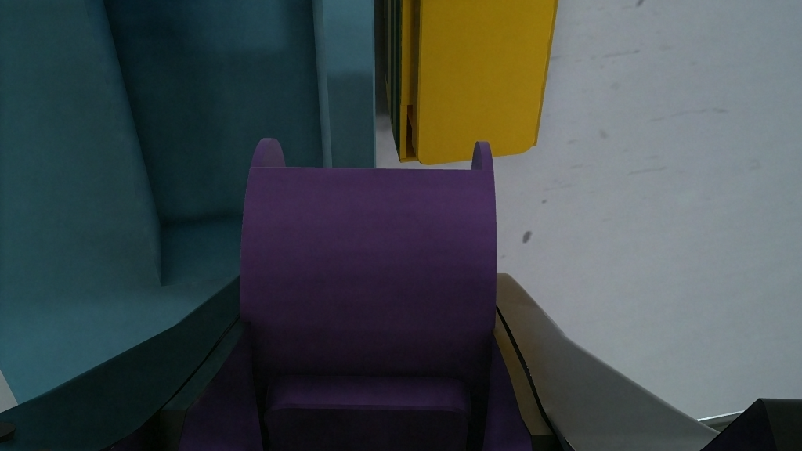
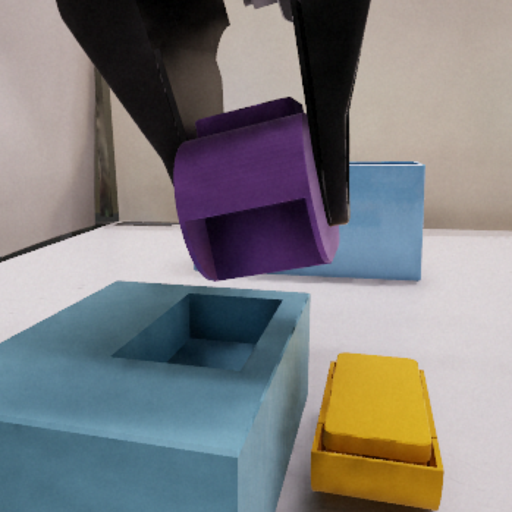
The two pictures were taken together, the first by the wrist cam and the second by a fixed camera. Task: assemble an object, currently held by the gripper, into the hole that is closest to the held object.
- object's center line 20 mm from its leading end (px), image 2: (266, 193)

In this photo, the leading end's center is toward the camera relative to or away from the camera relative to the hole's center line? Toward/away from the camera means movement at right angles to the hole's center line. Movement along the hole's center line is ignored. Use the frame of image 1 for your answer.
away

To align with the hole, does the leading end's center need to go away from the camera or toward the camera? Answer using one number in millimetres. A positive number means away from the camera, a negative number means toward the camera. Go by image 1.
-6.6
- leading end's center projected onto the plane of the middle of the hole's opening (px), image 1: (358, 155)
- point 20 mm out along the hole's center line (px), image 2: (208, 262)
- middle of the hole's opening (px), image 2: (209, 324)
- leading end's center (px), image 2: (280, 262)
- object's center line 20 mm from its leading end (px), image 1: (375, 331)
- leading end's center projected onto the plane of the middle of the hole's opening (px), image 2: (279, 335)

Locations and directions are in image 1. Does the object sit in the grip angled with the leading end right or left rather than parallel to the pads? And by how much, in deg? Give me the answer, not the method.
0°

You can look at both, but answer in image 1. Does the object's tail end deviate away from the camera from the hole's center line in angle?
no

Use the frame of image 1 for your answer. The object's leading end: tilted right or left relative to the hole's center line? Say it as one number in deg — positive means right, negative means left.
12

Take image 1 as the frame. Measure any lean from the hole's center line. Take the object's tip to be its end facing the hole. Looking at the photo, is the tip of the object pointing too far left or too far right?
It's pointing too far right.
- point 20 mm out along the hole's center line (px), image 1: (238, 226)
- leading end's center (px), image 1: (379, 239)
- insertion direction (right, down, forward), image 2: [0.01, 0.98, 0.20]

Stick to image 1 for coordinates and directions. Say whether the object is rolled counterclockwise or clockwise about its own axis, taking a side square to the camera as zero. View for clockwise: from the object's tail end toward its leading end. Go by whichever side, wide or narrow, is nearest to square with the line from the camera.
counterclockwise
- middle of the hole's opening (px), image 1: (230, 148)
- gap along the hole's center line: 22.2 mm
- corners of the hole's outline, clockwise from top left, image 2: (109, 356), (188, 293), (283, 299), (240, 370)
